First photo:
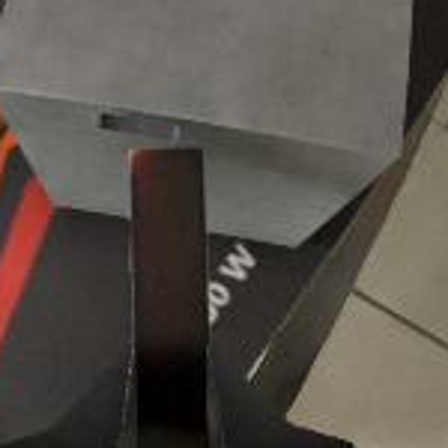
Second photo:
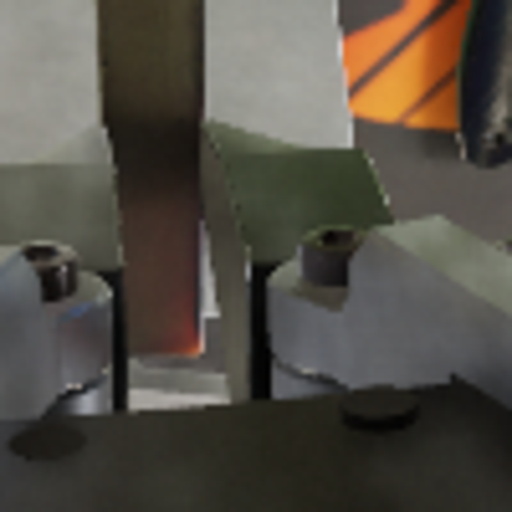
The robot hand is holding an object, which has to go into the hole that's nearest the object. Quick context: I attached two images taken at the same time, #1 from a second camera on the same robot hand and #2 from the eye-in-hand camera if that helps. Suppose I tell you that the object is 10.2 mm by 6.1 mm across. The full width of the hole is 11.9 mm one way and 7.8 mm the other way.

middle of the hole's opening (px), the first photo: (136, 127)
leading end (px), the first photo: (166, 152)
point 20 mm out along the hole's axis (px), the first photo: (111, 262)
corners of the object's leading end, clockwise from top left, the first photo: (128, 147), (204, 145), (201, 157), (130, 159)
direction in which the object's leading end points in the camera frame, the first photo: [-0.01, -0.99, 0.13]
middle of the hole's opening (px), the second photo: (191, 343)
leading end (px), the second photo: (154, 337)
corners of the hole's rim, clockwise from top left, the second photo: (136, 310), (242, 320), (246, 375), (138, 366)
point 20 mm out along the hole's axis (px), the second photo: (230, 224)
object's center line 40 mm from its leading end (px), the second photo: (151, 74)
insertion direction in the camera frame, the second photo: [-0.14, 0.76, 0.64]
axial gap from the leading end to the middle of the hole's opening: 3.8 mm
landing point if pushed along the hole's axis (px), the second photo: (147, 358)
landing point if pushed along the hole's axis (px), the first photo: (170, 126)
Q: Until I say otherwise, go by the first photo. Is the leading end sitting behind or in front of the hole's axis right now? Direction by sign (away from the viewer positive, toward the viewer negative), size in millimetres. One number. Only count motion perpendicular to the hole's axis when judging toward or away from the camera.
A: -3.0
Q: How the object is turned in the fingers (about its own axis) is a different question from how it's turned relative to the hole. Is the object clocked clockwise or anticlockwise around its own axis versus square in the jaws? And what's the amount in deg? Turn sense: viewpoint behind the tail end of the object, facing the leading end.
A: clockwise, 1°
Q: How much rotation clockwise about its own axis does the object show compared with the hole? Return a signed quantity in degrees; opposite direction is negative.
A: -1
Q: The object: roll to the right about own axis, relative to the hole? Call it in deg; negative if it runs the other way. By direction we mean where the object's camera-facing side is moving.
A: -1
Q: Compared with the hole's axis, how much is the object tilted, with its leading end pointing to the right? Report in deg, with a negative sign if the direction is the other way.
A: -11
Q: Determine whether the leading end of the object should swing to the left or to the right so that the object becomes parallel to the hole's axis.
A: right
